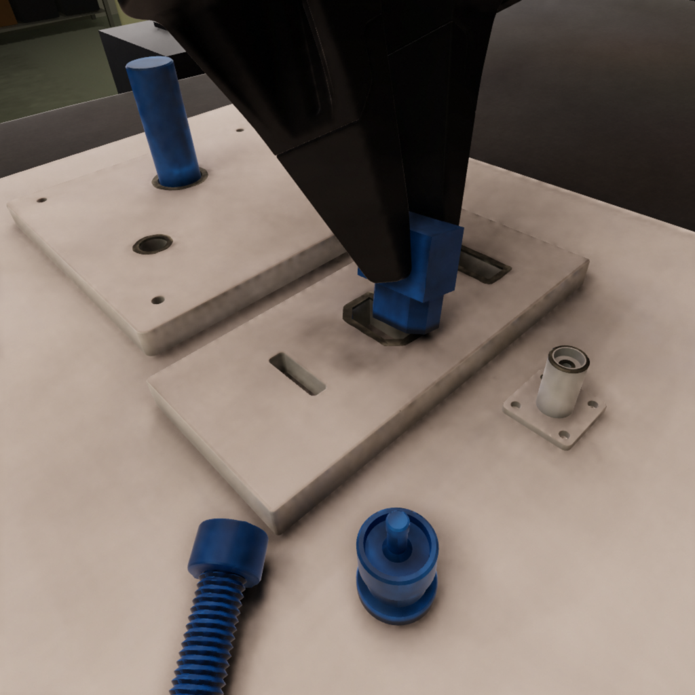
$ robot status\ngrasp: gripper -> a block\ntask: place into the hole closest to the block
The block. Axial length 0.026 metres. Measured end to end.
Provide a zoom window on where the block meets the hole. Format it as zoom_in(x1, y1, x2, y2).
zoom_in(260, 180, 500, 420)
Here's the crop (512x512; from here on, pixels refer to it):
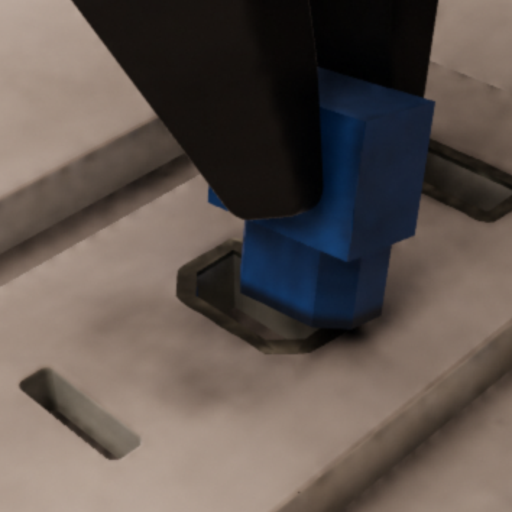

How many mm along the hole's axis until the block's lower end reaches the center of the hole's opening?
2.3 mm

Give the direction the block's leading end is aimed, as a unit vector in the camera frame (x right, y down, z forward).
[-0.05, 0.87, 0.49]

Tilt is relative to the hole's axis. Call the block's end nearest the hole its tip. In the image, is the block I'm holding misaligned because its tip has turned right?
No

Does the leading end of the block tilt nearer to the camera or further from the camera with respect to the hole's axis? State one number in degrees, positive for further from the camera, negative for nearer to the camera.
-13

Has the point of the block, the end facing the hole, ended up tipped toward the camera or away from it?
Toward the camera

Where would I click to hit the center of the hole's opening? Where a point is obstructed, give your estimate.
(258, 298)

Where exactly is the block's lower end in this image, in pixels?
(299, 299)

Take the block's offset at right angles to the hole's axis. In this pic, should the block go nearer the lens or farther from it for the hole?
Farther

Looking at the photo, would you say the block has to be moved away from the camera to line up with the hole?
Yes

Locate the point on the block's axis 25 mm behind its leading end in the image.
(323, 91)

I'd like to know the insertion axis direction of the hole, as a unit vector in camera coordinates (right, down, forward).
[0.05, 0.74, 0.67]

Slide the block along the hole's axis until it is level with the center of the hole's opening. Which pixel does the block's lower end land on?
(299, 314)

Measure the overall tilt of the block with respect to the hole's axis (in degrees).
14°
